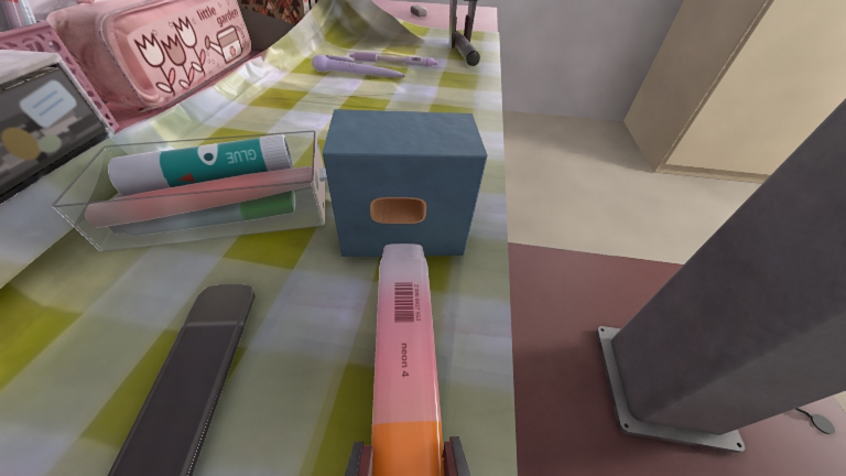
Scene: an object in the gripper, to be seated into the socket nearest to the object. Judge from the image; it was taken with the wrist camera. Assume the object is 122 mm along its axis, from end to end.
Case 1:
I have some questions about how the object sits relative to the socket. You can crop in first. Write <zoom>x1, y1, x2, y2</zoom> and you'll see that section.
<zoom>280, 200, 530, 450</zoom>
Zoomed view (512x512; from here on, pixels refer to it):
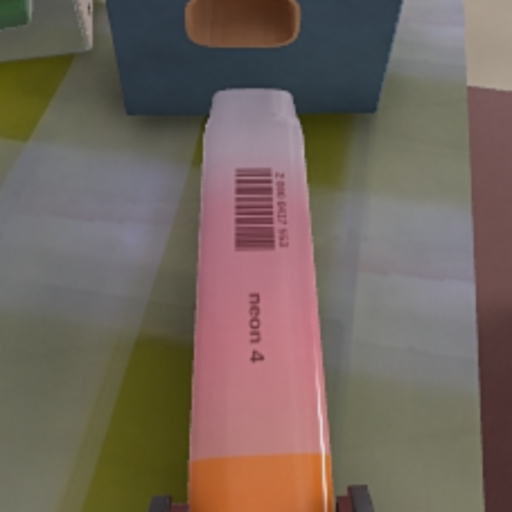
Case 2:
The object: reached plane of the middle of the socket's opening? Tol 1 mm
No
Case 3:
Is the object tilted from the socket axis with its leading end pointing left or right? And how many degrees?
0°
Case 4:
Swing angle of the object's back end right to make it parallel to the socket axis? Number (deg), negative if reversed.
0
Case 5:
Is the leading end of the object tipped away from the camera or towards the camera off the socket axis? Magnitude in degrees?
Towards, 3°
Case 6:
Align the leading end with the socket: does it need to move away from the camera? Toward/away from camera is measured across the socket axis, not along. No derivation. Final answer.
No
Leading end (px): [252, 101]
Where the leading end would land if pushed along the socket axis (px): [250, 28]
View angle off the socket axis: 42°
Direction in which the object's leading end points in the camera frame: [-0.06, -0.76, 0.65]
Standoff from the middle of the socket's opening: 28.7 mm
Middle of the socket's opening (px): [243, 21]
